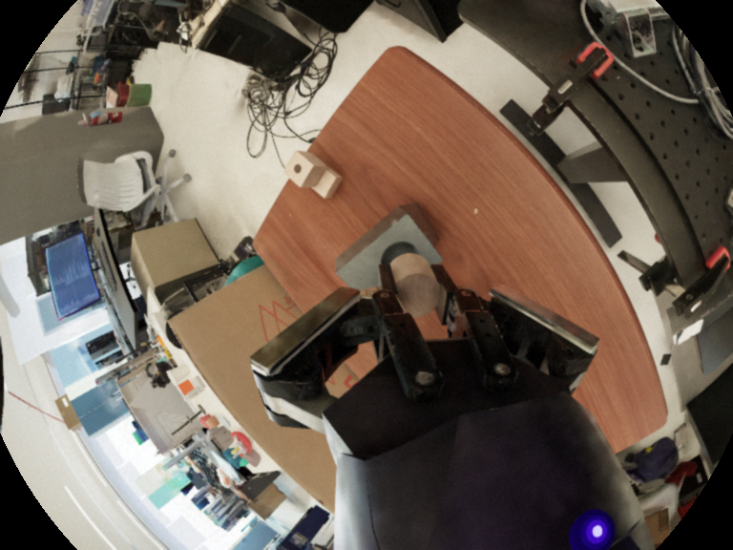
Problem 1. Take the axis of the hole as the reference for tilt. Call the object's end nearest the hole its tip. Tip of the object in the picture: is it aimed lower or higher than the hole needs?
higher
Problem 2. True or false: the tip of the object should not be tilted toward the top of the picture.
True
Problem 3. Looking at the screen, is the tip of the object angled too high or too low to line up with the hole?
Too high
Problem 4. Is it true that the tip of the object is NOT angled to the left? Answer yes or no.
yes
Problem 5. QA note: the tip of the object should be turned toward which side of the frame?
Left
